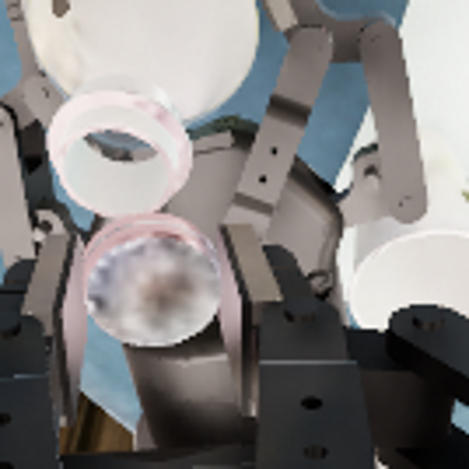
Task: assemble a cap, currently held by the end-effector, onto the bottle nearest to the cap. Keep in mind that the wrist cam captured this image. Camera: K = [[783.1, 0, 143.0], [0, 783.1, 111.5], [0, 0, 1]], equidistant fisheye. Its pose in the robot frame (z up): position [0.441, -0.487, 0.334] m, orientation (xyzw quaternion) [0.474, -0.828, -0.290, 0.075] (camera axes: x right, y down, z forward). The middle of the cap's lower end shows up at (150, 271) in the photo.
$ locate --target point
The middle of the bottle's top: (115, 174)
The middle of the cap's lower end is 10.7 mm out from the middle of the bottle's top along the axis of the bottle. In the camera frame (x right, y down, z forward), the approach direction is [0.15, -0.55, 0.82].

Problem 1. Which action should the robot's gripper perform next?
Swing the cap's back end 7 degrees left and 13 degrees away from the camera, pivoting on its leading end. Move the cap 11.7 mm left and 14.3 mm toward the camera. Then slide it straight on.
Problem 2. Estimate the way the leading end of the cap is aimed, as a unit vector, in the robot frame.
[-0.08, 0.25, -0.97]
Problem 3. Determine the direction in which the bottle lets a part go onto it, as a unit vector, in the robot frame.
[0.00, 0.00, -1.00]
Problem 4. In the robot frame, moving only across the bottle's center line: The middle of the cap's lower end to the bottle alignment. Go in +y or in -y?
-y
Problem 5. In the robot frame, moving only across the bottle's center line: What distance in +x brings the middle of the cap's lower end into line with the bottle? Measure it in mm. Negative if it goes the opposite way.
18.4
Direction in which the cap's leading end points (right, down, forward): [-0.01, -0.38, 0.93]
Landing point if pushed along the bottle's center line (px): (157, 236)
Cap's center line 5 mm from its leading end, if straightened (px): (146, 288)
